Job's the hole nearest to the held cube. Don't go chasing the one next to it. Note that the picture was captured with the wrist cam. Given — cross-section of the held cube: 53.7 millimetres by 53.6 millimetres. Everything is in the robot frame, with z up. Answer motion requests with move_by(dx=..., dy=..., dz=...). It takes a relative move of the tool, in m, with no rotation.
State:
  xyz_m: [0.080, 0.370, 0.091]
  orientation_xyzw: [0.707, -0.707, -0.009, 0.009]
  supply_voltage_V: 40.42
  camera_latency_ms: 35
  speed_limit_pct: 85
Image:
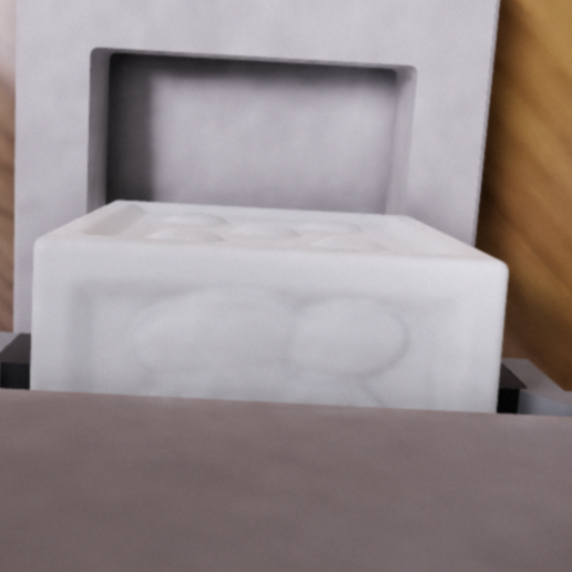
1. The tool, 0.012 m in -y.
move_by(dx=0.000, dy=-0.012, dz=0.000)
